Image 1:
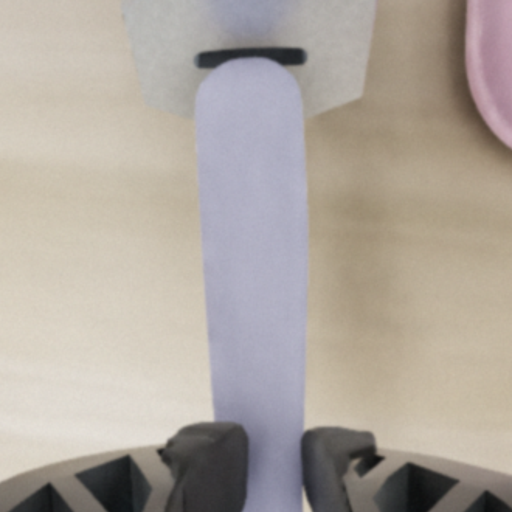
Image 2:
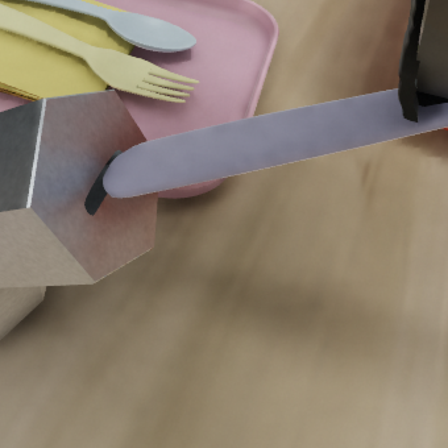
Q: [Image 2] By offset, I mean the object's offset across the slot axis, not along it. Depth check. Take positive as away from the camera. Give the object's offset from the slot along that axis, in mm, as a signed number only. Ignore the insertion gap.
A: -2
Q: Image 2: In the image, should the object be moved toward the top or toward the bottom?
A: Bottom
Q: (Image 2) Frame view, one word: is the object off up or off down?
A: up
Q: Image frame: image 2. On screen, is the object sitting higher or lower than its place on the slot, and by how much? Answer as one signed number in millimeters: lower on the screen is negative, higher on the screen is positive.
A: +2 mm
